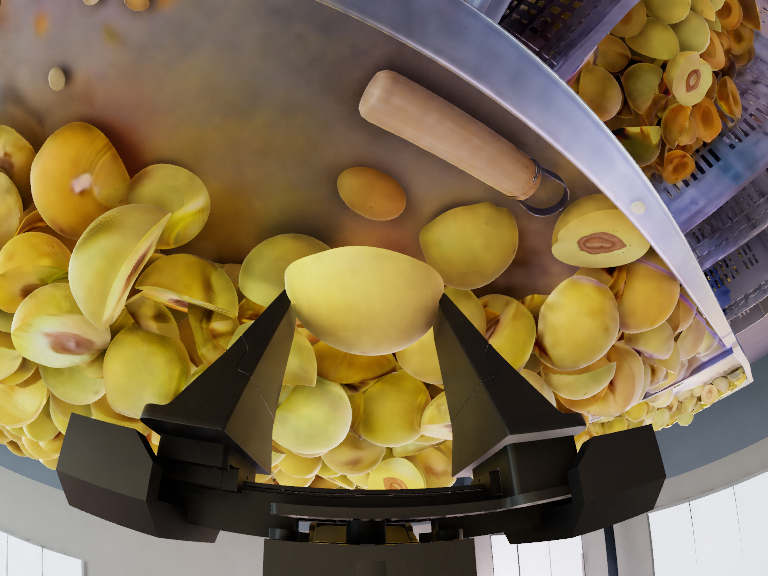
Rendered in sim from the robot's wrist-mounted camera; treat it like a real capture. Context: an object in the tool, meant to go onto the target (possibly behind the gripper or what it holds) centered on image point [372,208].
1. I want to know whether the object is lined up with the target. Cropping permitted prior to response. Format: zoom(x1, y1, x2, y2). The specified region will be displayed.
zoom(210, 140, 450, 380)
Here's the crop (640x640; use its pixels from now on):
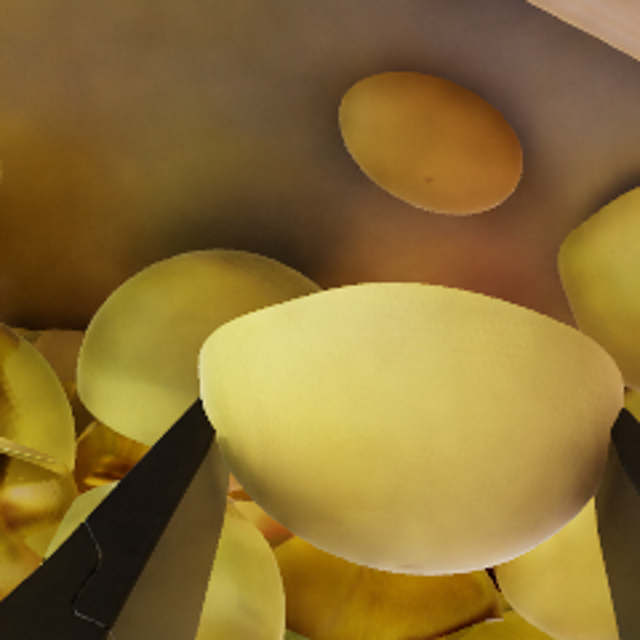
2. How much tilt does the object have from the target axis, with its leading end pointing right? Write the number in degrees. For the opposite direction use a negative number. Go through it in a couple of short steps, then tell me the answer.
Leading end at (417, 388)
20 mm back along its center line: (417, 509)
If it were straight, that would be at (419, 499)
The difference has a component of 2.7 px left
At about 6.72 px/mm, that's 2.7 / 6.72 = 0.4 mm
Its rear end leans asin(0.4 / 20) = 1° that way, so its leading end points right
=> 1
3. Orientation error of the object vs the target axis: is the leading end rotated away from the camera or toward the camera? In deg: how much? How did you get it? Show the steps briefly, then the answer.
Leading end at (417, 388)
20 mm back along its center line: (417, 509)
If it were straight, that would be at (419, 499)
The difference has a component of 12.0 px away from the camera
At about 3.22 px/mm, that's 12.0 / 3.22 = 3.7 mm
Its rear end leans asin(3.7 / 20) = 11° that way, so its leading end points toward the camera
=> 11° toward
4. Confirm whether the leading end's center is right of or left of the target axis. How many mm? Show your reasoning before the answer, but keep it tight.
Leading end at (417, 388), target at (432, 182)
Gap along the axis ≈ 48.8 mm
Pushed straight on, it lands at (413, 181)
Its miss has a component of 19.4 px left
Scale that way ≈ 5.21 px/mm
Offset = 19.4 / 5.21 = 3.7 mm
=> 3.7 mm left
